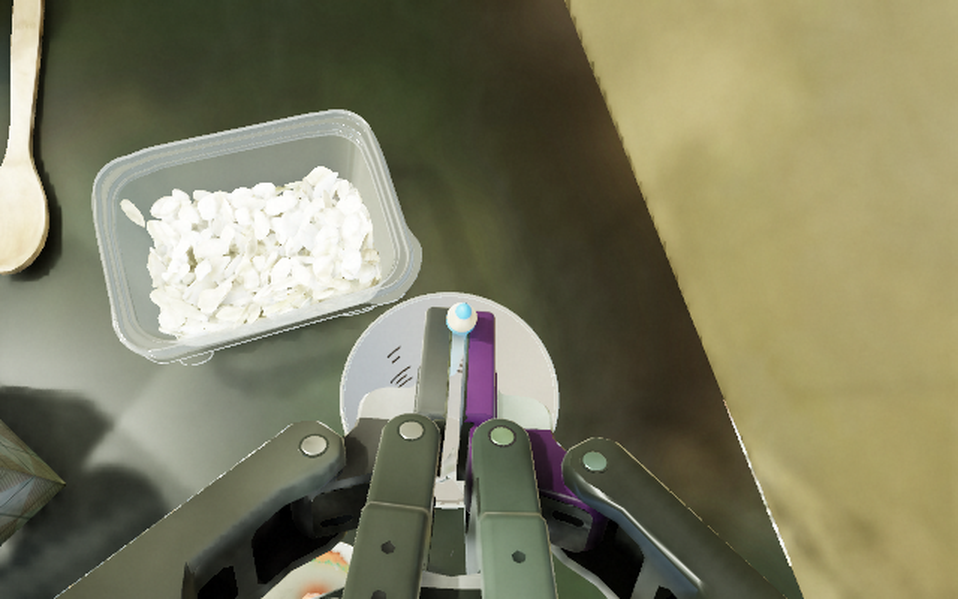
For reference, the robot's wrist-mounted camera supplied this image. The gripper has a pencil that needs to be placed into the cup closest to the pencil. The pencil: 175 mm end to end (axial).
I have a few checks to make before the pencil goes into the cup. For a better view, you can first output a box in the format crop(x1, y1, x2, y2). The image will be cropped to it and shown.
crop(220, 149, 670, 599)
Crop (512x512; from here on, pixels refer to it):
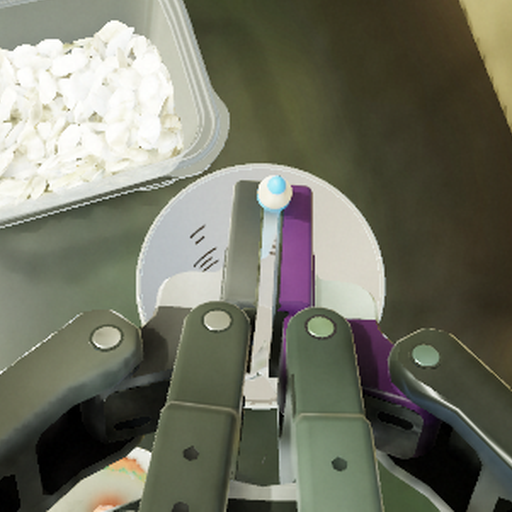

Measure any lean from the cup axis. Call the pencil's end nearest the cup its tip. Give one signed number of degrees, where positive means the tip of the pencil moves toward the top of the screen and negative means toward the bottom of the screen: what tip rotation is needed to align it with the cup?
-12

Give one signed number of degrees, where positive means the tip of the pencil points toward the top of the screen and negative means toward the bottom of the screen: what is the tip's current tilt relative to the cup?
12

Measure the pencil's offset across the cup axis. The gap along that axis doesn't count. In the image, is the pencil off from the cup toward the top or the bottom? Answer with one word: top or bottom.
top

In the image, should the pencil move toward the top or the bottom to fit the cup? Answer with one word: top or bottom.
bottom

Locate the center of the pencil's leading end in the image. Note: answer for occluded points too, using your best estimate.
(260, 250)

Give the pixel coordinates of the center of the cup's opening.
(261, 279)

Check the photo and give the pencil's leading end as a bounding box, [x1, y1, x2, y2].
[251, 241, 269, 259]

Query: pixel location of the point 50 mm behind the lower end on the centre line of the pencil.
(263, 239)

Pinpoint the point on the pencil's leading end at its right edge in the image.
(269, 250)

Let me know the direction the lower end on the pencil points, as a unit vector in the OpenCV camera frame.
[-0.06, 0.16, 0.98]

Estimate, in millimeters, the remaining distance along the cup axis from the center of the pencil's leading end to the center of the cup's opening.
Hard to tell when looking along the axis: roughly 0 to 29 mm. A look from the side would help.

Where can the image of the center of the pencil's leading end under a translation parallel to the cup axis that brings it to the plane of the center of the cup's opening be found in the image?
(260, 255)

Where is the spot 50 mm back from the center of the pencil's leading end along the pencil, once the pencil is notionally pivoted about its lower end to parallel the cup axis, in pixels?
(265, 209)

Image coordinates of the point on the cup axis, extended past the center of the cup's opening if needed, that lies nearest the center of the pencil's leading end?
(262, 274)
